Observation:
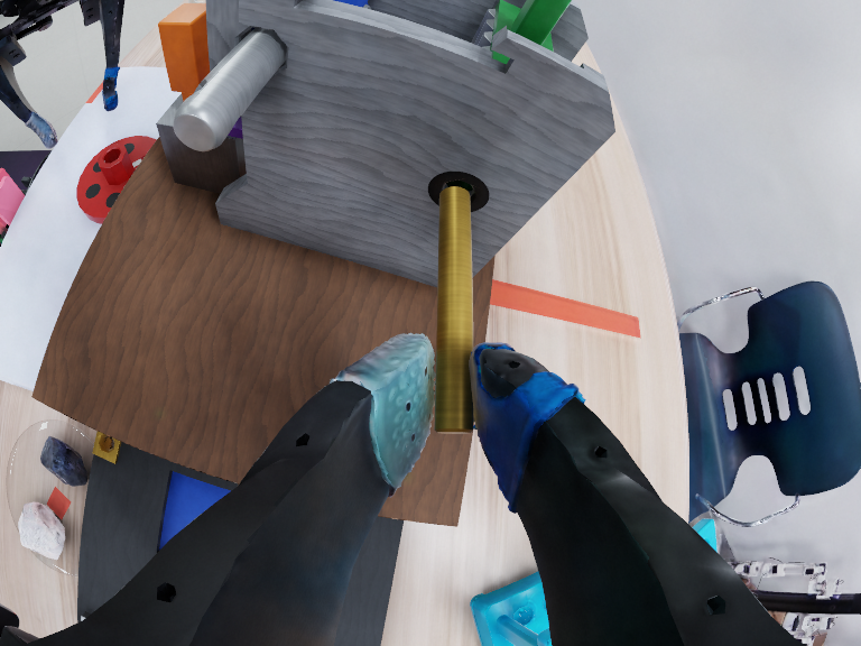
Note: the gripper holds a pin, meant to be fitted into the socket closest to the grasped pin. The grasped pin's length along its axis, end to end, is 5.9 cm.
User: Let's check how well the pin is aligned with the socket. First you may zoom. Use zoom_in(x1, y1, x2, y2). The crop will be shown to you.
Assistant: zoom_in(300, 90, 550, 340)
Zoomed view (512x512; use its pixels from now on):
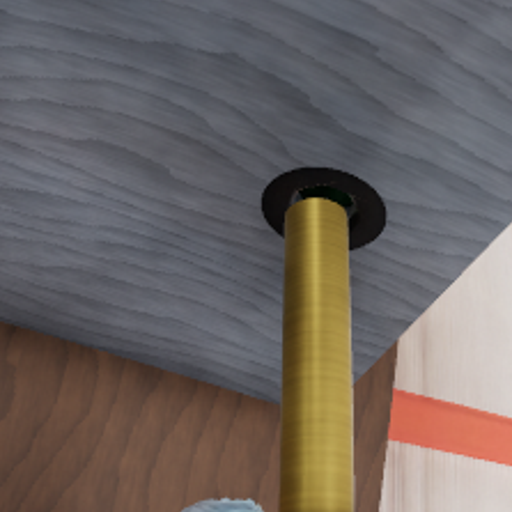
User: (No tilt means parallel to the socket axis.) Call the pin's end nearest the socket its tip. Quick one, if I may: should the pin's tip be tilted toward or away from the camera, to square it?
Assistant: Away
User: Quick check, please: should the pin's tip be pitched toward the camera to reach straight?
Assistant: No
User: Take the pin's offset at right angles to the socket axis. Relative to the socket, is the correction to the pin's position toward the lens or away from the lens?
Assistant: Away from the lens
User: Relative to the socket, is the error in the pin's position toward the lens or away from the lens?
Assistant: Toward the lens
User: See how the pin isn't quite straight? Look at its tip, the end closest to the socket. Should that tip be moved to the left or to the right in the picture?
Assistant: Right
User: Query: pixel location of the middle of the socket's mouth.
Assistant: [324, 211]
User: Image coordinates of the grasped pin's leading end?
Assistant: [315, 214]
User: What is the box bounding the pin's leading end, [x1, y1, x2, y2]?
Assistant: [284, 194, 347, 233]
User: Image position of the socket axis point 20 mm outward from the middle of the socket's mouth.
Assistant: [300, 324]
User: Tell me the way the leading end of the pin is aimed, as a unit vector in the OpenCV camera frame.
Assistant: [0.03, -0.94, 0.34]
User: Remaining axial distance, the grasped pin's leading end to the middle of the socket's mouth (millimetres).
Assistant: 8.4 mm
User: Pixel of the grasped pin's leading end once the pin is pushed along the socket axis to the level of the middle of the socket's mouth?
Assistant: [325, 169]
